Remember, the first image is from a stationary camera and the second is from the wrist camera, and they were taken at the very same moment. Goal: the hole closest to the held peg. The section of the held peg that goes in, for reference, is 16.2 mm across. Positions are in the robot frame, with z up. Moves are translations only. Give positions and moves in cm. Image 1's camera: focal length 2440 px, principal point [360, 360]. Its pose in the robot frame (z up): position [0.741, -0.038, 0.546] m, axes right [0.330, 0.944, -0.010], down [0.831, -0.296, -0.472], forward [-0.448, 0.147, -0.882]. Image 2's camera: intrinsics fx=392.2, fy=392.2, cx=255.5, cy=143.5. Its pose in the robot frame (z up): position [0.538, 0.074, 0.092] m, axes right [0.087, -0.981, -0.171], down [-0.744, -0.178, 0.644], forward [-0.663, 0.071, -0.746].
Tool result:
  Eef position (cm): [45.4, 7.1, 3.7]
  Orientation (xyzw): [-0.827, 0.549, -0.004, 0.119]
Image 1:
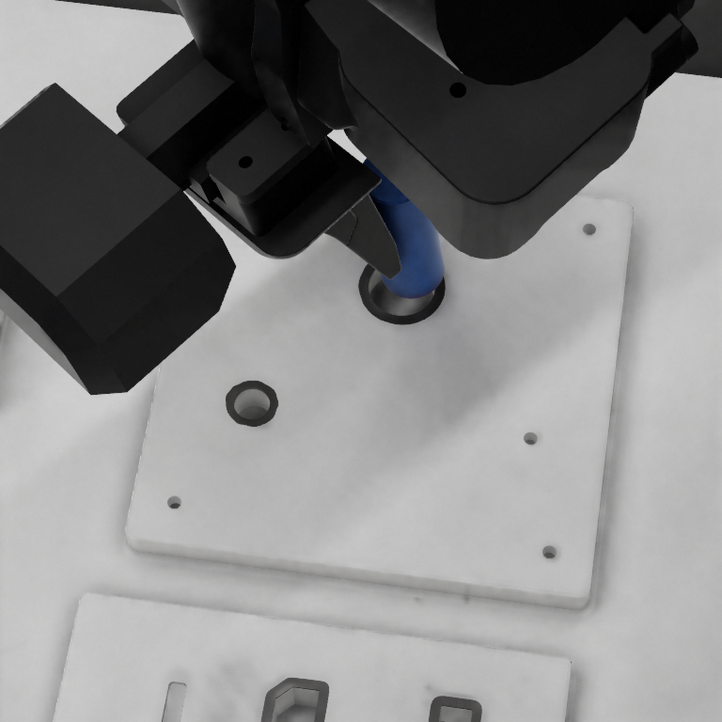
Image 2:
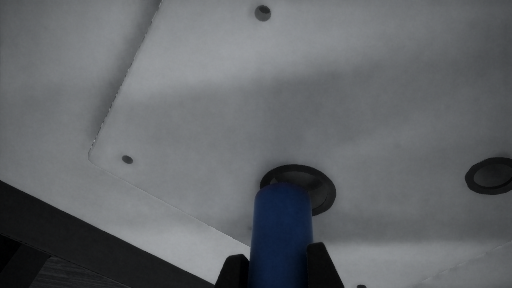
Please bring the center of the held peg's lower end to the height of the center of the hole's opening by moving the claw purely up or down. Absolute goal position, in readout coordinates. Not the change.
[45.4, 7.1, 3.5]
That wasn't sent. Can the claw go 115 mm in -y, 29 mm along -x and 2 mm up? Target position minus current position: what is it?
[-2.9, -11.5, 0.2]
